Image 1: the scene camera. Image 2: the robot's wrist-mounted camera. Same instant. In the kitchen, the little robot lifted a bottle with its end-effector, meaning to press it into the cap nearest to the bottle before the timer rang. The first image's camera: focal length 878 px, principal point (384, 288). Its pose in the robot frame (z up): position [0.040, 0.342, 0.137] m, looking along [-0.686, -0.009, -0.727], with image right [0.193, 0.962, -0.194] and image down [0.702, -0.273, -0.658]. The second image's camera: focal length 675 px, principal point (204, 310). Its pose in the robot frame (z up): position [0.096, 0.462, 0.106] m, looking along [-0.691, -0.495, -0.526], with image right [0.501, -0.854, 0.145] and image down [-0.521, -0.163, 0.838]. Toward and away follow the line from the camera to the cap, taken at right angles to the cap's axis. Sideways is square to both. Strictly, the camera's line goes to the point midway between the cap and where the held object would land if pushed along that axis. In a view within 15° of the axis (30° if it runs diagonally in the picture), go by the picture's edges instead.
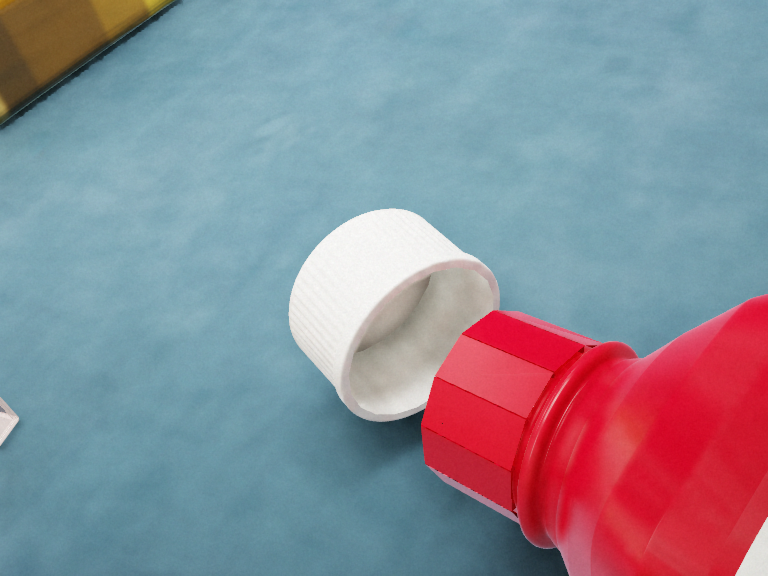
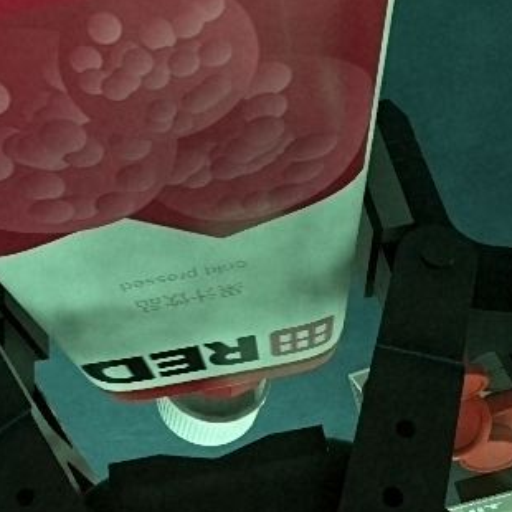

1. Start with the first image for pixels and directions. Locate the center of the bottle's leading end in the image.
(481, 396)
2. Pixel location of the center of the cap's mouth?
(424, 343)
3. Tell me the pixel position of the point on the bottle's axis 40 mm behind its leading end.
(690, 492)
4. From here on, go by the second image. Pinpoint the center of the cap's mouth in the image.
(214, 369)
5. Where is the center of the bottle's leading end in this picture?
(223, 346)
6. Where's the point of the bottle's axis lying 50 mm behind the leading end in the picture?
(202, 273)
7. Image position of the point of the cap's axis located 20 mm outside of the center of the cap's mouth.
(223, 338)
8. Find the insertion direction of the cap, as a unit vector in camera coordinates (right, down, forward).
[-0.12, 0.54, 0.83]
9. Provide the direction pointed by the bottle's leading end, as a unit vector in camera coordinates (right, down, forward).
[0.13, 0.40, 0.91]
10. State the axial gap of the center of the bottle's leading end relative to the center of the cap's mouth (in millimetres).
18 mm
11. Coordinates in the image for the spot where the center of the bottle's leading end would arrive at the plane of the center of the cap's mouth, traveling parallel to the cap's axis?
(215, 373)
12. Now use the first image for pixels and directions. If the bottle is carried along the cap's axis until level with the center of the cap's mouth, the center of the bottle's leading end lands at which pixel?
(422, 339)
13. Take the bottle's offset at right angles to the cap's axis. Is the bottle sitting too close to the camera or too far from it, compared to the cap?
Too close
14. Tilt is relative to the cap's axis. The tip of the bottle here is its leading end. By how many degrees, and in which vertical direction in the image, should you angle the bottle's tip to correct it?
17° up
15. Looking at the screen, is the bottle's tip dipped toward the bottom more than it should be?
Yes
